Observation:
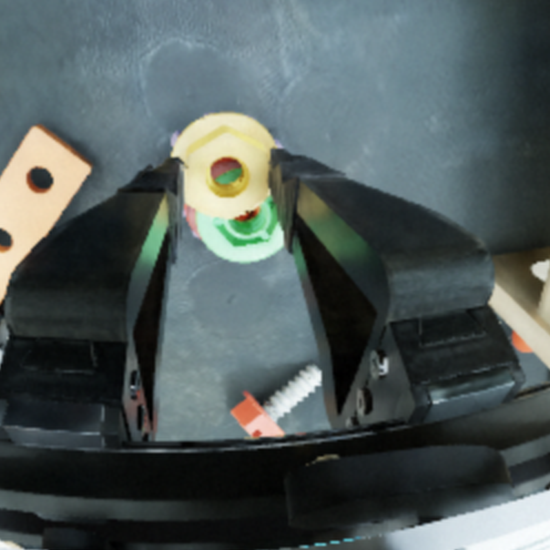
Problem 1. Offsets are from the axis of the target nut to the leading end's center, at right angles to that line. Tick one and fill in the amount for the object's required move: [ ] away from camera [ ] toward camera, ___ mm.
Away from camera, 21.1 mm
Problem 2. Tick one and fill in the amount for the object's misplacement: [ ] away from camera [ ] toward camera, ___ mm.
Toward camera, 21.1 mm
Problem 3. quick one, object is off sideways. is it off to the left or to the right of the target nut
to the left
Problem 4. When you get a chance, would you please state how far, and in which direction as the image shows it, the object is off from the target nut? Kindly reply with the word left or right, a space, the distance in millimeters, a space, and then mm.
left 2.4 mm
